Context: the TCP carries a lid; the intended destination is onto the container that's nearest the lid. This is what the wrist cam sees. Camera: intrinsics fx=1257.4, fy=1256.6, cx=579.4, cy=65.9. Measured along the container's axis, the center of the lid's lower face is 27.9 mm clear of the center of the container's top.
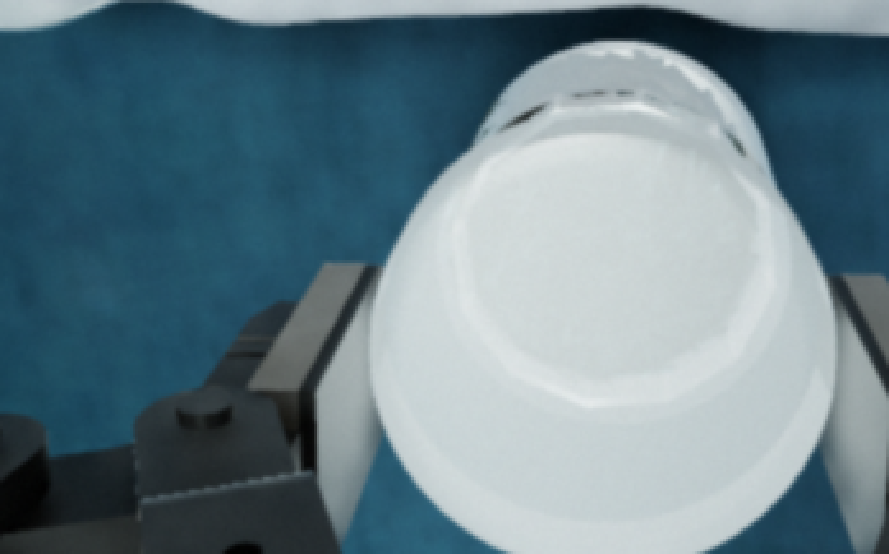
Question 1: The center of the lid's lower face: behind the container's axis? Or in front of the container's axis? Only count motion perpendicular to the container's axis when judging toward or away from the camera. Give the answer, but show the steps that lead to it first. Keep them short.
Leading end at (602, 321), container at (613, 260)
Gap along the axis ≈ 27.9 mm
Pushed straight on, it lands at (609, 239)
Its miss has a component of 19.7 px toward the viewer
Scale that way ≈ 6.46 px/mm
Offset = 19.7 / 6.46 = 3.0 mm
Answer: in front
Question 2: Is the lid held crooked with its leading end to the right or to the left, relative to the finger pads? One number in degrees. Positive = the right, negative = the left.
0
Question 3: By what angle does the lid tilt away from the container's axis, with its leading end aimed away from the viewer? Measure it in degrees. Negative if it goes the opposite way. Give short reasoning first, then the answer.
Leading end at (602, 321)
10 mm back along its center line: (602, 353)
If it were straight, that would be at (599, 357)
The difference has a component of 4.4 px toward the viewer
At about 7.95 px/mm, that's 4.4 / 7.95 = 0.6 mm
Its tail end leans asin(0.6 / 10) = 3° that way, so its leading end points away from the viewer
Answer: +3
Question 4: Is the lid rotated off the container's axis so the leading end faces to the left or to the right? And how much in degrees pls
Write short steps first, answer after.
Leading end at (602, 321)
10 mm back along its center line: (602, 353)
If it were straight, that would be at (599, 357)
The difference has a component of 2.5 px to the right
At about 8.64 px/mm, that's 2.5 / 8.64 = 0.3 mm
Its tail end leans asin(0.3 / 10) = 2° that way, so its leading end points to the left
Answer: left, 2°
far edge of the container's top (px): (600, 407)
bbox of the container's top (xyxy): [455, 107, 773, 405]
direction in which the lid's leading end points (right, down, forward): [0.02, -0.17, 0.98]
